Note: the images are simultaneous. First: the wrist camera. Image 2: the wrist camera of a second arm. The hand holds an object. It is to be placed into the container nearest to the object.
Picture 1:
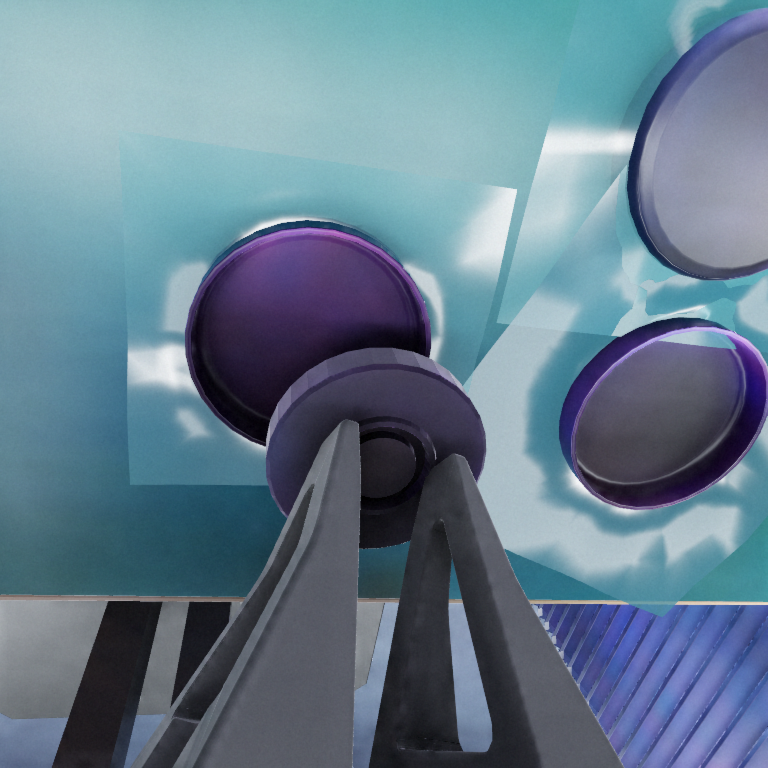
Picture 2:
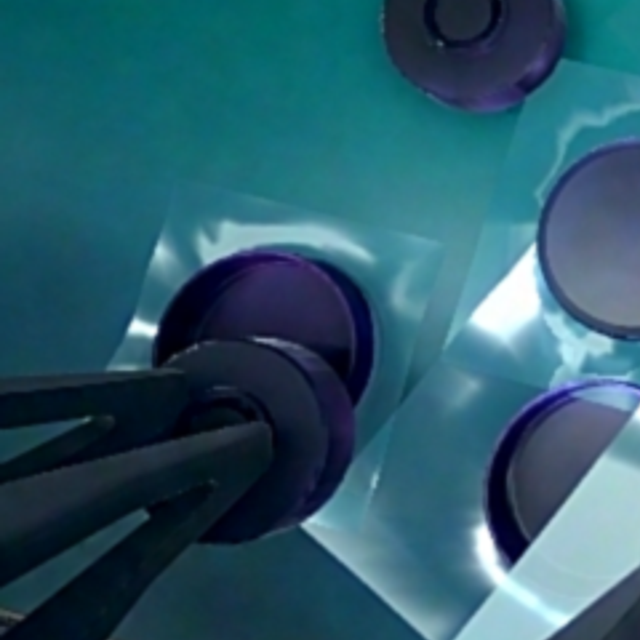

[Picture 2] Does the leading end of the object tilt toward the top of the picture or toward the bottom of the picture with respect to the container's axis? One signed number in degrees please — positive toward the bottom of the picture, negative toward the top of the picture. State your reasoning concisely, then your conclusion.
Leading end at (265, 436)
10 mm back along its center line: (230, 440)
If it were straight, that would be at (230, 439)
The difference has a component of 0.6 px toward the bottom of the picture
At about 3.79 px/mm, that's 0.6 / 3.79 = 0.2 mm
Its rear end leans asin(0.2 / 10) = 1° that way, so its leading end points toward the top of the picture
So: -1
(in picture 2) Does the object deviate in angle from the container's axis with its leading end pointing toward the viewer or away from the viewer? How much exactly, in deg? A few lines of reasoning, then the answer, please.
If it were straight, the object would be seen about 43° from end-on
It's seen about 43° from end-on
Its rear end leans 43 - 43 = 0°
So: 0°
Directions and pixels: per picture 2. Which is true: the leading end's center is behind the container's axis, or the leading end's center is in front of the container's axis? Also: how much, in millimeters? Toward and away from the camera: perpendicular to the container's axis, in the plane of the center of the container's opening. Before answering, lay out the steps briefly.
Picture 2: leading end at (265, 436), container at (253, 350)
Picture 1: leading end at (372, 439), container at (312, 351)
Let g be the gap along the axis, d the offset away from picture 2's camera, and s the offset downward in picture 2
s ≈ 24.9 mm
In picture 2 it looks -4.9 mm out along the axis: 0.7 g + 0.71 d - 0.05 s = -4.9
In picture 1 it looks 13.2 mm across the axis (right is positive): -1.0 d + 0.06 s = 13.2
Solving: g = 6.7 mm, d = -11.7 mm
So: 11.7 mm in front
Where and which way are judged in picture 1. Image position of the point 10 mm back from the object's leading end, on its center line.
(378, 461)
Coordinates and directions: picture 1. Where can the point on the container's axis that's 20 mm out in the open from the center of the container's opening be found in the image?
(316, 386)
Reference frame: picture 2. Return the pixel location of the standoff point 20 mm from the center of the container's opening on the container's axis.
(181, 346)
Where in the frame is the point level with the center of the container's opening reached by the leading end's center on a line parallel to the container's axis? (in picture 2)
(286, 434)
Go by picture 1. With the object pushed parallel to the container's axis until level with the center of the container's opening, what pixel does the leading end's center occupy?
(369, 427)
